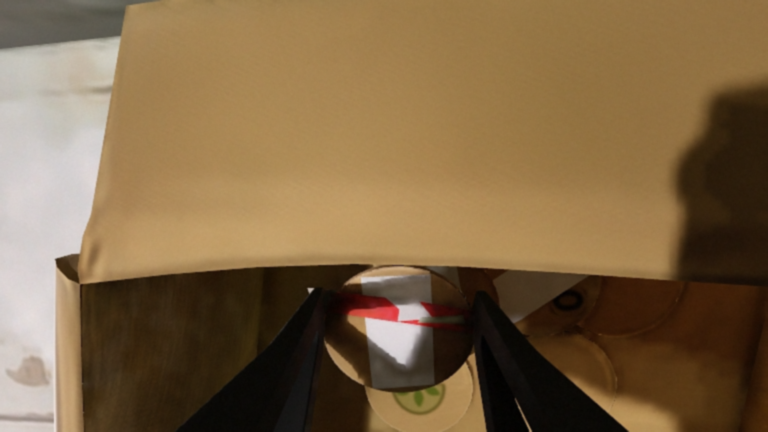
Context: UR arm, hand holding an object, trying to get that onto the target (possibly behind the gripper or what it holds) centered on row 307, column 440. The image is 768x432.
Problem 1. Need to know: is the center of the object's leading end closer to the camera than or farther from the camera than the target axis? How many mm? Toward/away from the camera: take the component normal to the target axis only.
5.4 mm closer
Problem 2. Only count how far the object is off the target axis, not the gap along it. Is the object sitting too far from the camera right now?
No
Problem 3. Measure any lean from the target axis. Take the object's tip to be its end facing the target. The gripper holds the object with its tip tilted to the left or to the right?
The tip is tilted to the left.
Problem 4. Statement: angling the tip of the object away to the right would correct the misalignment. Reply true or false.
true
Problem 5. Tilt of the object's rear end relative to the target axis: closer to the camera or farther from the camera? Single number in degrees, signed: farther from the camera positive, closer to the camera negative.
13.1
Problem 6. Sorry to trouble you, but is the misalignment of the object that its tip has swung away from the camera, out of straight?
No
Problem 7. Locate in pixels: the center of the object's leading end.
(398, 331)
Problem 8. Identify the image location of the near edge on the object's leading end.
(402, 263)
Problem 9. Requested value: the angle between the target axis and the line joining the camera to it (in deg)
21.0
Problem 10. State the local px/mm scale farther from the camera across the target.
2.0
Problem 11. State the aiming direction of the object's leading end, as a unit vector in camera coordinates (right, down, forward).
[0.03, -0.34, 0.94]
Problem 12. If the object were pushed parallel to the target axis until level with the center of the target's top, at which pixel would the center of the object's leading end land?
(405, 294)
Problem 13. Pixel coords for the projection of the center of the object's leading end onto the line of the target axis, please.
(443, 348)
